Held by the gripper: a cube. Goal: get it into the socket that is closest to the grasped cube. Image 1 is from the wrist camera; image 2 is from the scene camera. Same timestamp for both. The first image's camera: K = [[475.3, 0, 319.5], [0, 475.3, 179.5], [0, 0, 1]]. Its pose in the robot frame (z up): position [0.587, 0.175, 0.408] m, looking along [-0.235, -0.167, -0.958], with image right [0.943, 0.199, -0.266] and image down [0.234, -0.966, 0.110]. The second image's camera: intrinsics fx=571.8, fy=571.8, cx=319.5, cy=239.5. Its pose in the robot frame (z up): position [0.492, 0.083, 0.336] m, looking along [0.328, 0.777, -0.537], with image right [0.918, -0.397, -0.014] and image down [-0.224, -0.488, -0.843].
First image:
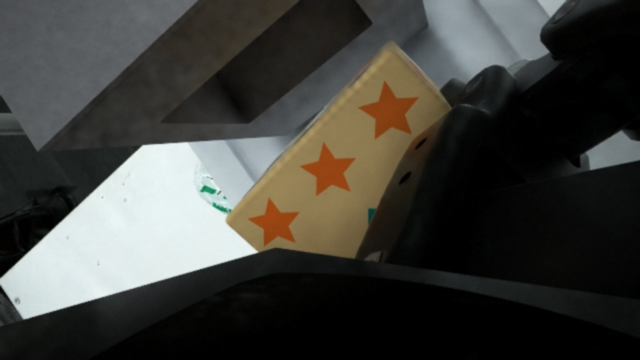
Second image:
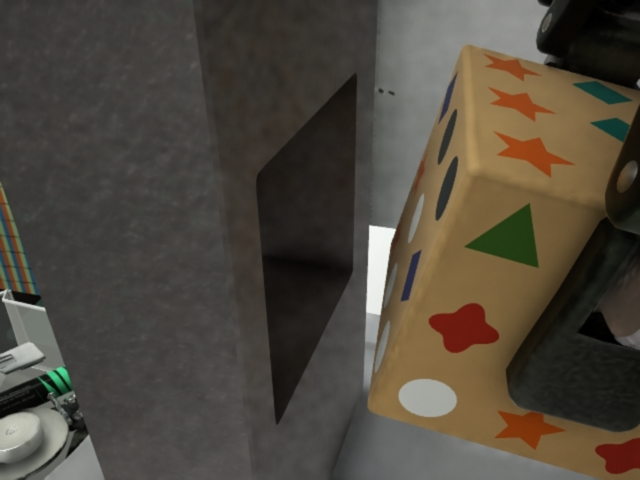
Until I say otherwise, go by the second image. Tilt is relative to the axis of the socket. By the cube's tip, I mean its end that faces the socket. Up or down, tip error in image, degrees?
Up 7°
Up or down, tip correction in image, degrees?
Down 7°
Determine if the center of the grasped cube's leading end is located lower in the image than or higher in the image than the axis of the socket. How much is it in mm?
Higher, 8 mm
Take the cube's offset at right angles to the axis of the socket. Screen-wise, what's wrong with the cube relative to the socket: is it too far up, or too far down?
It's too far up on the screen.
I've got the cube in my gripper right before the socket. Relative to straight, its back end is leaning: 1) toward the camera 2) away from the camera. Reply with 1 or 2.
2
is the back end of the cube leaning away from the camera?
yes
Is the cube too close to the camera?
Yes.
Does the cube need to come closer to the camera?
No.
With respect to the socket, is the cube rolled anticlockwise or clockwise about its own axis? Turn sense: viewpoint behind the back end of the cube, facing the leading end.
Anticlockwise
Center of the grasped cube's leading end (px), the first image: (316, 117)
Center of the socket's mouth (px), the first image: (280, 66)
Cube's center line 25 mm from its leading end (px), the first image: (378, 177)
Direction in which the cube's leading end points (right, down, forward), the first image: [-0.72, -0.68, -0.12]
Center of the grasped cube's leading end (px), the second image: (415, 218)
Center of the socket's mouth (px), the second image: (319, 238)
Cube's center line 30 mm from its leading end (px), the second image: (556, 258)
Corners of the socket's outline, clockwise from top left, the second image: (357, 70), (352, 272), (276, 428), (255, 175)
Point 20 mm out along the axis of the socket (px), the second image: (408, 253)
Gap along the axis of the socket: 21 mm
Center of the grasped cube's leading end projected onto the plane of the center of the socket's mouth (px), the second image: (321, 204)
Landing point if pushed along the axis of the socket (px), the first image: (276, 59)
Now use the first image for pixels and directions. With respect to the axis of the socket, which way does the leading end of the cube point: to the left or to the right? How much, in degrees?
Left, 11°
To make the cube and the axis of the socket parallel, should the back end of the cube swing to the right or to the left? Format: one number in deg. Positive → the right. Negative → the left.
-11
